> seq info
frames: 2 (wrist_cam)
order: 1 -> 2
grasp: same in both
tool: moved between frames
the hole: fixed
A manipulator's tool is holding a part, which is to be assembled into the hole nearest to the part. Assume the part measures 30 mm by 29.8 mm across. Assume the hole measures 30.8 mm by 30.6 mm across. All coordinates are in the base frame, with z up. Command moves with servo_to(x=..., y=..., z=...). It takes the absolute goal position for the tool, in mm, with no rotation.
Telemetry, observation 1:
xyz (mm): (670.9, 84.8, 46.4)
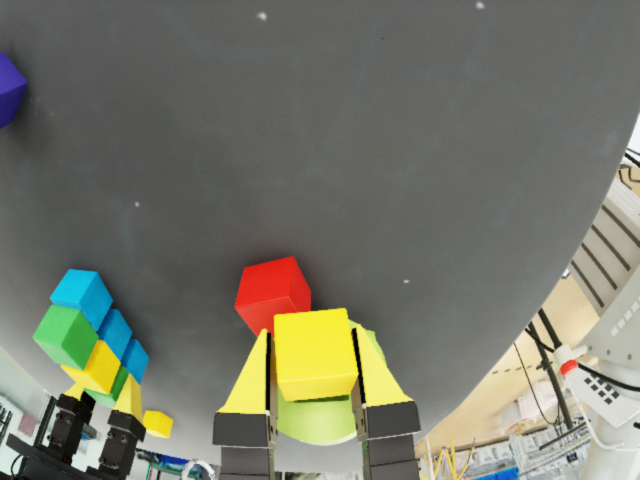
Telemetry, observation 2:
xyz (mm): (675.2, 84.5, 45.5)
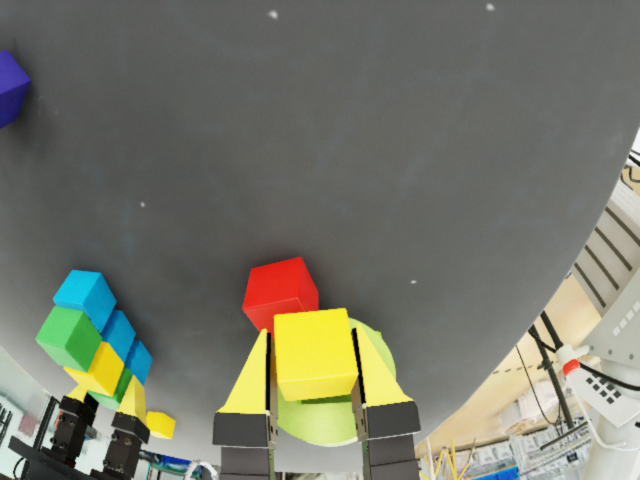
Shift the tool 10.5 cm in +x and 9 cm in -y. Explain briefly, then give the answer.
Now at (675.2, 84.5, 45.5)
Move by (105.0, -90.0, 0.0)
x: 675.2 + 105.0 = 780.2
y: 84.5 - 90.0 = -5.5
z: 45.5 + 0.0 = 45.5
Answer: servo_to(x=780.2, y=-5.5, z=45.5)
